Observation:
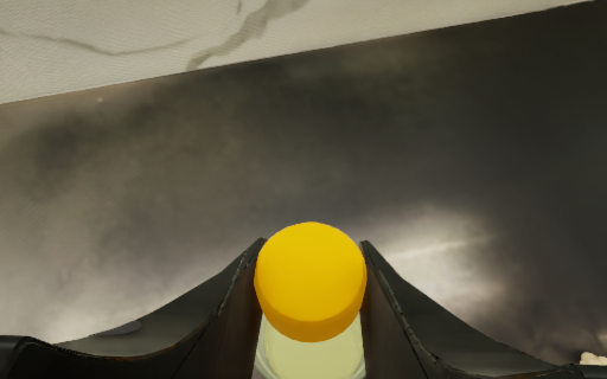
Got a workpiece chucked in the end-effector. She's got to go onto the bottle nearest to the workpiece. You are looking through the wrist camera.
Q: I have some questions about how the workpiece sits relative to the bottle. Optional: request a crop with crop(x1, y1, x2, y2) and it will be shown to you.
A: crop(200, 139, 440, 379)
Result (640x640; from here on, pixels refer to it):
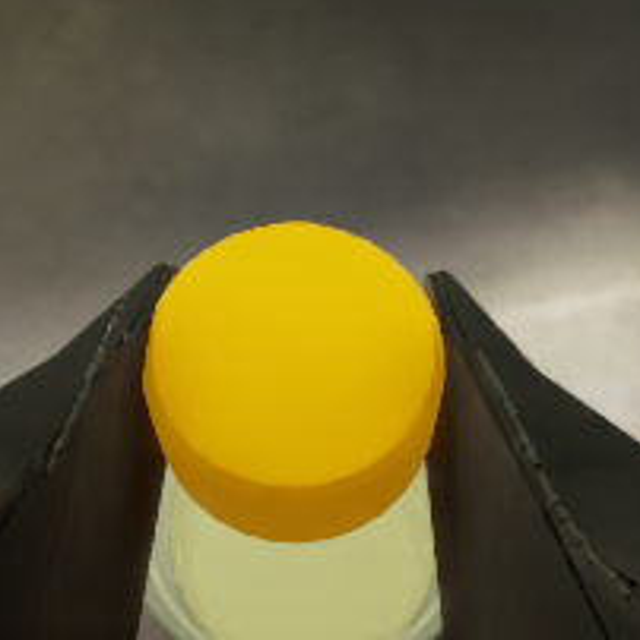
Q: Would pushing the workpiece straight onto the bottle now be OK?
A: Not yet. Tilt the workpiece's top 6 deg towards the camera, pivoting on its leading end. Move the workpiece 17 mm away from the camera. Then guide it straight on.
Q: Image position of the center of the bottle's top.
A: (297, 310)
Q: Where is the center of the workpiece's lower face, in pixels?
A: (295, 402)
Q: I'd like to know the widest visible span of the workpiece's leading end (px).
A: 277
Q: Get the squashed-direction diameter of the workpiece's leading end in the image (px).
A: 263
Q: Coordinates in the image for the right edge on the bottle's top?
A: (397, 308)
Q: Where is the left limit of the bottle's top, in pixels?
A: (197, 311)
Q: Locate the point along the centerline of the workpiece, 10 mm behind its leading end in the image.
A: (293, 368)
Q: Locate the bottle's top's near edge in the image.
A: (299, 409)
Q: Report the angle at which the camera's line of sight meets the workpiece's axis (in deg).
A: 22
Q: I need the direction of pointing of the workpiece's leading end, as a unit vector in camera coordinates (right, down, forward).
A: [0.03, 0.58, 0.82]
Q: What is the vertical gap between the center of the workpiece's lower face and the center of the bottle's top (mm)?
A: 14
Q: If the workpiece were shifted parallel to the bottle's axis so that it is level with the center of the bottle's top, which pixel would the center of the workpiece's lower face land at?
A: (295, 431)
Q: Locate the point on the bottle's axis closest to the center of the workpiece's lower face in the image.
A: (296, 271)
